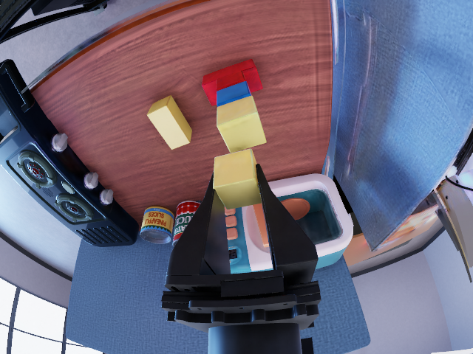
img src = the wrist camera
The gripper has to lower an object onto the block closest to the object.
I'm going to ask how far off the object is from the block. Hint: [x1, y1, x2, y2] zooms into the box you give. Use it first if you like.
[160, 90, 300, 230]
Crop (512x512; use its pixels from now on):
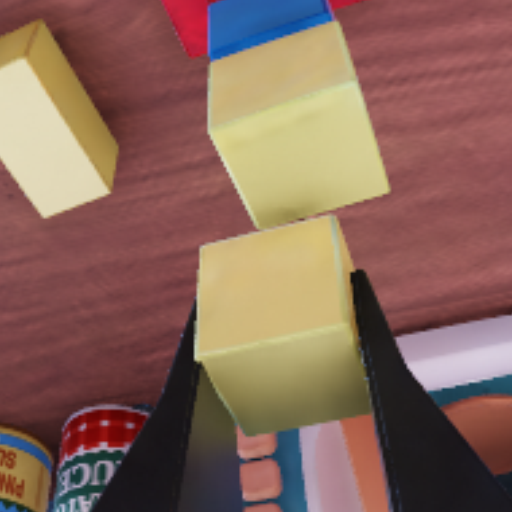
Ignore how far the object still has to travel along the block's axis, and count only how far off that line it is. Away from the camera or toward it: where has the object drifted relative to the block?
Away from it
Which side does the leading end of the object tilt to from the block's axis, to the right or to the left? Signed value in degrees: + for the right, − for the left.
2
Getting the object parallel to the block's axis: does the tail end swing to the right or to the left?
Right
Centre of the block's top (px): (303, 162)
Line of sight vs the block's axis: 36°
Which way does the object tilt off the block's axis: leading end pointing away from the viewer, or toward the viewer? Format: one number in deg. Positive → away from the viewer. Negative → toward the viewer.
-2
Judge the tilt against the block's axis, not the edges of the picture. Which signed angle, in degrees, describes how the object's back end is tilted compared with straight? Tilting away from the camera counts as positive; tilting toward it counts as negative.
+2°
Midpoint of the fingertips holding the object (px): (290, 301)
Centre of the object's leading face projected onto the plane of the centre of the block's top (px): (284, 249)
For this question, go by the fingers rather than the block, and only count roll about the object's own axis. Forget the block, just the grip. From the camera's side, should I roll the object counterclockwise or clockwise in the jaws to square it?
clockwise
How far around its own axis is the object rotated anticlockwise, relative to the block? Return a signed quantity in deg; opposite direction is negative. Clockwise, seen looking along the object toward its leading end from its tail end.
-2
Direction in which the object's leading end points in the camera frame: [-0.03, -0.76, 0.65]
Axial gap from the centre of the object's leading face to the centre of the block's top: 8.5 mm
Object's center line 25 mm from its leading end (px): (291, 370)
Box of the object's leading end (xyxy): [198, 210, 367, 331]
